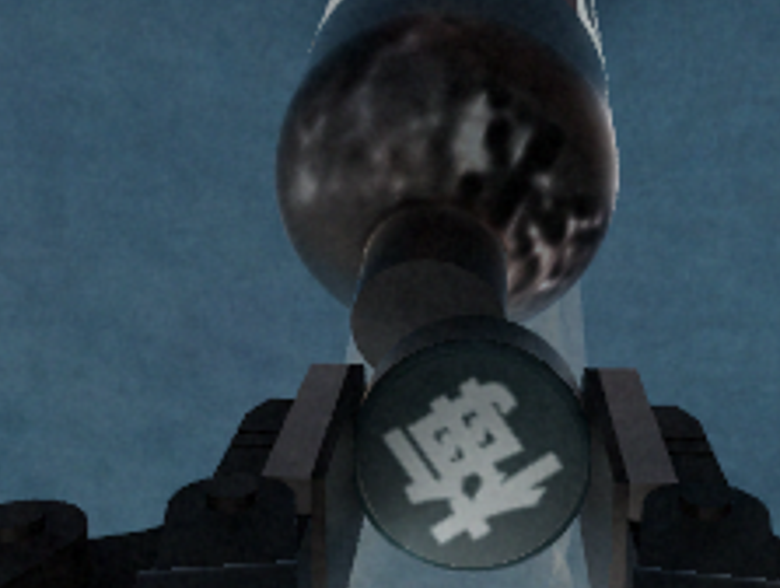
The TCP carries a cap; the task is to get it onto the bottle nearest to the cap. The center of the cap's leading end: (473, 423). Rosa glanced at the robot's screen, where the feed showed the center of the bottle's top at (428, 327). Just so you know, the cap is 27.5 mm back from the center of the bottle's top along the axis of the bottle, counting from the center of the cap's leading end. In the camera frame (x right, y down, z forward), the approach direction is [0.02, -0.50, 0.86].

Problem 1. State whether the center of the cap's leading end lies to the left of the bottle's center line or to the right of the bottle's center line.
Right
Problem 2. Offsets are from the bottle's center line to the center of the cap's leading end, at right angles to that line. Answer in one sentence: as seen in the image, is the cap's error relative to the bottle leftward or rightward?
Its error is rightward.
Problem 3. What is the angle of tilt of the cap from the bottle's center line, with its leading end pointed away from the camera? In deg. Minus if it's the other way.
21
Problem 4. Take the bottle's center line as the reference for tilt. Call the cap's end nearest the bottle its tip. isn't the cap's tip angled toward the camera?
no
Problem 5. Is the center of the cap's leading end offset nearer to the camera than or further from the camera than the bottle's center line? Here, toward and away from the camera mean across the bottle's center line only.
Nearer
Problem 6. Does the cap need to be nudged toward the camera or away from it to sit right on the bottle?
Away from it
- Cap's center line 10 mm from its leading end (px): (472, 448)
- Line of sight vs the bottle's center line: 34°
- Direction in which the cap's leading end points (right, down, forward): [0.00, -0.16, 0.99]
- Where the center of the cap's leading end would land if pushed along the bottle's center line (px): (478, 309)
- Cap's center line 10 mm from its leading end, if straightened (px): (470, 474)
